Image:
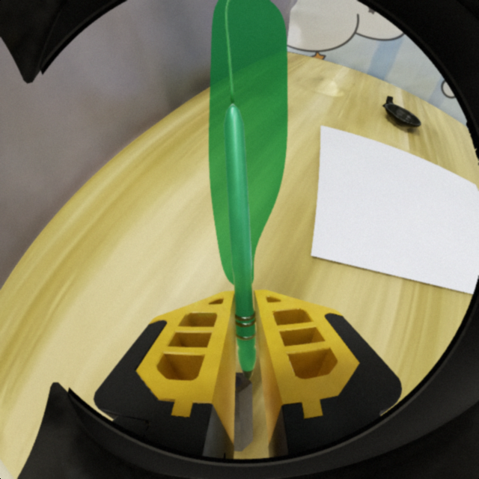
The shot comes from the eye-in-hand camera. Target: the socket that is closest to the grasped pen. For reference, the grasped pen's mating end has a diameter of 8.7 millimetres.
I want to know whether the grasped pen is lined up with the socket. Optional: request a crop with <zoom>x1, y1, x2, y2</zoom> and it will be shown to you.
<zoom>200, 320, 300, 420</zoom>
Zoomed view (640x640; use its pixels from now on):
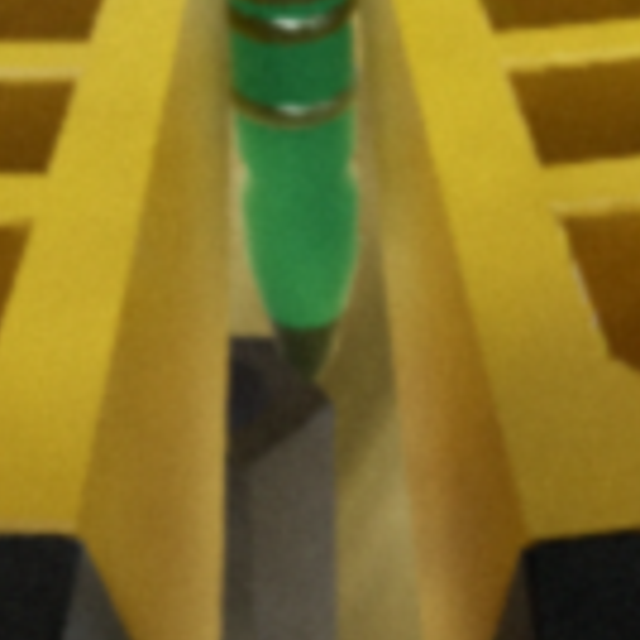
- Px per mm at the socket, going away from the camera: 6.7
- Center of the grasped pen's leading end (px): (309, 377)
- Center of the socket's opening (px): (196, 394)

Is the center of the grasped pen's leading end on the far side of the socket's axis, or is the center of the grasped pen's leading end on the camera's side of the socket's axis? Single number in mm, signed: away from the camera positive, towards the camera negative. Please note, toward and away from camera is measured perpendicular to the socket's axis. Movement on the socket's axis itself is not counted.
-2.6
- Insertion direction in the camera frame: [0.03, 1.00, 0.01]
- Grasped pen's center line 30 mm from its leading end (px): (292, 83)
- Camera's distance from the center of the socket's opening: 12.9 cm
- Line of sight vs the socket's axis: 55°
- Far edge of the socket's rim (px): (197, 354)

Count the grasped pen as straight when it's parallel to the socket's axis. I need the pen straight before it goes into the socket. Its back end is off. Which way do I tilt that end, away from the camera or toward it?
Away from the camera.

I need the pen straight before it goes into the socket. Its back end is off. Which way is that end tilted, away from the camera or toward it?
Toward the camera.
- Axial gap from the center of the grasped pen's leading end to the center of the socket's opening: 3.2 mm
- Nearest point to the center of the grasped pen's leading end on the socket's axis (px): (194, 363)
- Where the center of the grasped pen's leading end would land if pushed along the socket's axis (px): (310, 408)
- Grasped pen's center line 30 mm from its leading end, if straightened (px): (302, 42)
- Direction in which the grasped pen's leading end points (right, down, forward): [0.06, 0.98, 0.21]
